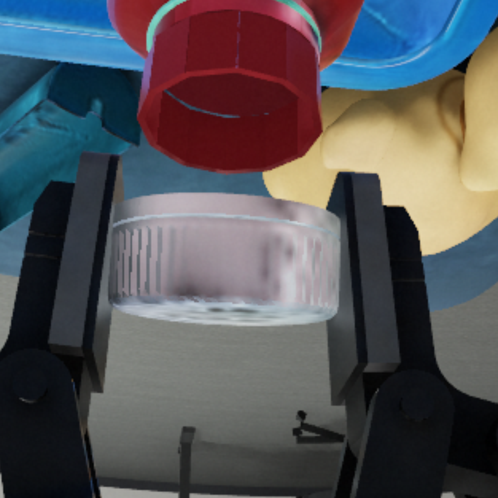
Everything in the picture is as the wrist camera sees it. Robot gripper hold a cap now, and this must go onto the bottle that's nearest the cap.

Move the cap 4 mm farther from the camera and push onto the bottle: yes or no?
No. That move goes the wrong way. Tilt the cap's tail end 16° closer to the camera, pivoting on its leading end. Move the cap 4 mm closer to the camera. Then guide it straight on.
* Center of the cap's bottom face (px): (226, 221)
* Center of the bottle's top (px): (230, 125)
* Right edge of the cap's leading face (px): (339, 225)
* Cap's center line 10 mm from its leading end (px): (223, 277)
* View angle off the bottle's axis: 55°
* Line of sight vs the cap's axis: 78°
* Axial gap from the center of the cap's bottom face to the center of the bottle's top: 18 mm
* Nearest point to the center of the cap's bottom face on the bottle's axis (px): (226, 210)
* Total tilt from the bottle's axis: 16°
